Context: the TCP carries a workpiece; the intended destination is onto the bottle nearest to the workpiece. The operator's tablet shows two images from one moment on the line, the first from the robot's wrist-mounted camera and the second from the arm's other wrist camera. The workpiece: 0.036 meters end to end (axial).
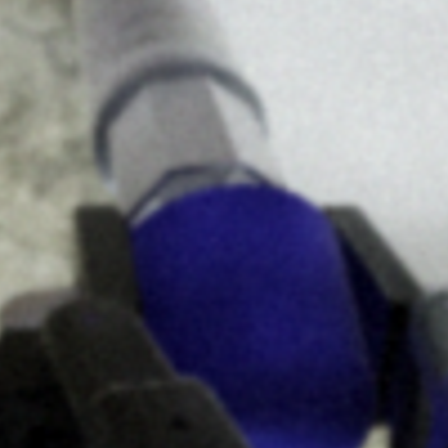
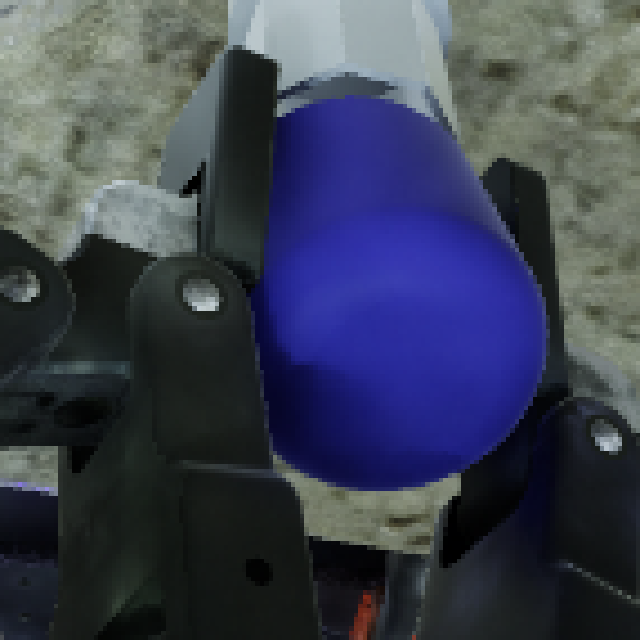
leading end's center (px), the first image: [226, 267]
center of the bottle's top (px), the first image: [209, 236]
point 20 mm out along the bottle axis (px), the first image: [230, 307]
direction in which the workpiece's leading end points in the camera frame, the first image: [0.01, -0.58, 0.81]
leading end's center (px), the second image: [345, 224]
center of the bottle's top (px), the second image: [352, 156]
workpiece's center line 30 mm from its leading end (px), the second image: [392, 353]
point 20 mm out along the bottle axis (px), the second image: [360, 249]
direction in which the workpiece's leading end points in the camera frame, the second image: [-0.15, -0.42, 0.89]
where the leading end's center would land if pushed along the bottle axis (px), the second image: [341, 167]
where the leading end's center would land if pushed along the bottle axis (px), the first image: [213, 224]
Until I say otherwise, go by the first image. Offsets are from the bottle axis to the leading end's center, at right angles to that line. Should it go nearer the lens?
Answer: No
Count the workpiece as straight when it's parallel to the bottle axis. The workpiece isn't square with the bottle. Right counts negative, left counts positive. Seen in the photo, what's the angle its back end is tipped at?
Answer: 5.6°
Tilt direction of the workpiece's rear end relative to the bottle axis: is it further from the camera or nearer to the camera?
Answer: further
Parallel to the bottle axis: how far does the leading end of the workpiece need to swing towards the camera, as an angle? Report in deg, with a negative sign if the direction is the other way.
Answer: -11.0
